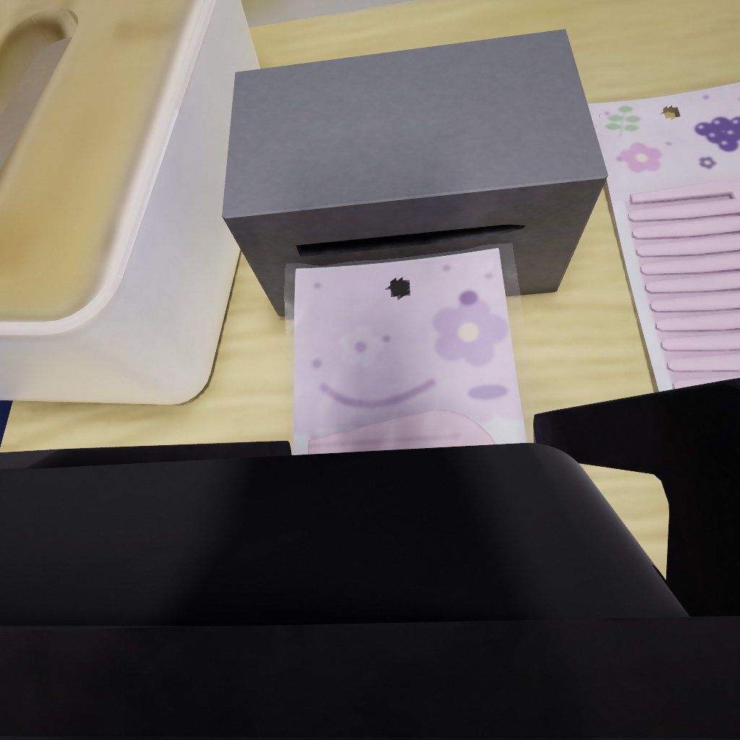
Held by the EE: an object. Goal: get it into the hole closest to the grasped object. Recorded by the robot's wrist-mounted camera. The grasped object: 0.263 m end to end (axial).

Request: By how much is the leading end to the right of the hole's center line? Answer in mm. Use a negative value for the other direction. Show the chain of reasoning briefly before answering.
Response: Leading end at (397, 254), hole at (409, 240)
Gap along the axis ≈ 4.7 mm
Pushed straight in, it lands at (396, 241)
Its miss has a component of 12.9 px to the left
Scale that way ≈ 3.46 px/mm
Offset = 12.9 / 3.46 = 3.7 mm
Answer: -3.7
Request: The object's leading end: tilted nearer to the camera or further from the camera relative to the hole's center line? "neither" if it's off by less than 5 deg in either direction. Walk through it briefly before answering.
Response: If it were straight, the object would be seen about 54° from end-on
It's seen about 56° from end-on
Its back end leans 56 - 54 = 2° further from the camera, so its leading end points nearer to the camera
Answer: neither
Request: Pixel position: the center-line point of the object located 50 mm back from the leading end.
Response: (410, 423)
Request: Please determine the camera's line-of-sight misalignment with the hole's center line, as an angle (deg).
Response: 53 deg
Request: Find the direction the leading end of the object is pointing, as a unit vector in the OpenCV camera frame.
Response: [-0.05, -0.93, 0.37]
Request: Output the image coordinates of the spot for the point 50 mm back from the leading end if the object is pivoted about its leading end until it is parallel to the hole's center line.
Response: (409, 422)
